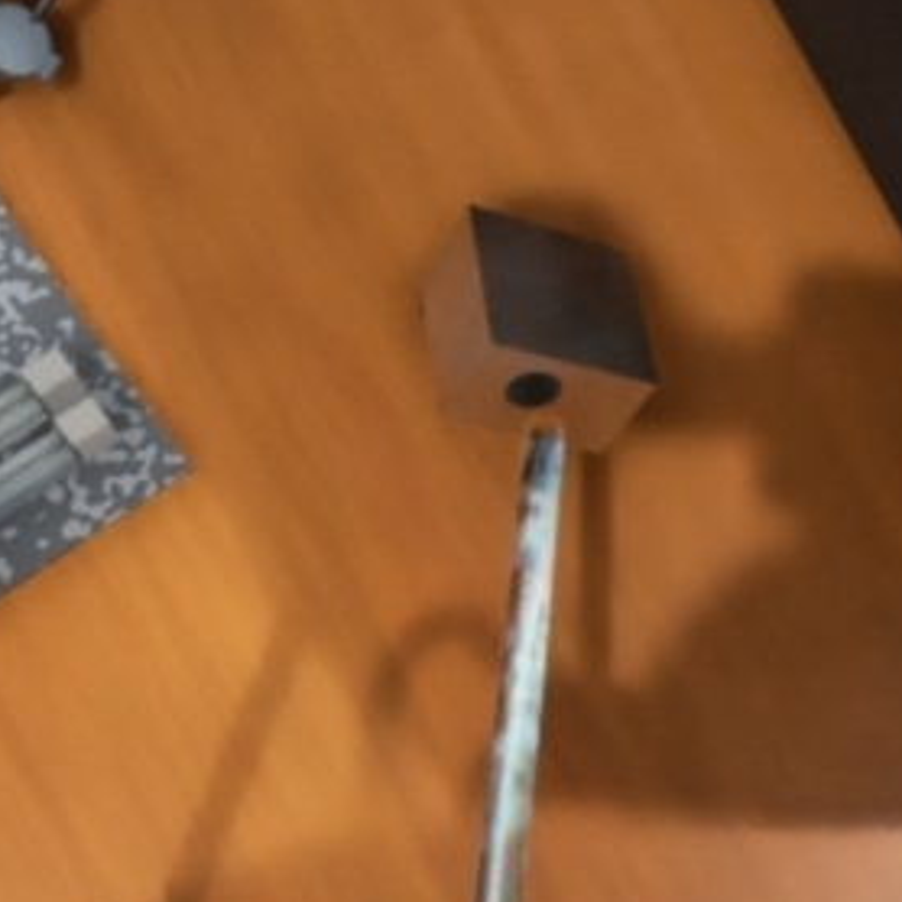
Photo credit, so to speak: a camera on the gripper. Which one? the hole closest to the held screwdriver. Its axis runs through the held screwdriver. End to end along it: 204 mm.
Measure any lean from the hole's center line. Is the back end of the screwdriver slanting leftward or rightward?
It slants leftward.
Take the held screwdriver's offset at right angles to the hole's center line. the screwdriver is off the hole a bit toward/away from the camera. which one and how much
toward, 13.6 mm
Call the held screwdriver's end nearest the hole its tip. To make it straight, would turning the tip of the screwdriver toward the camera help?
No
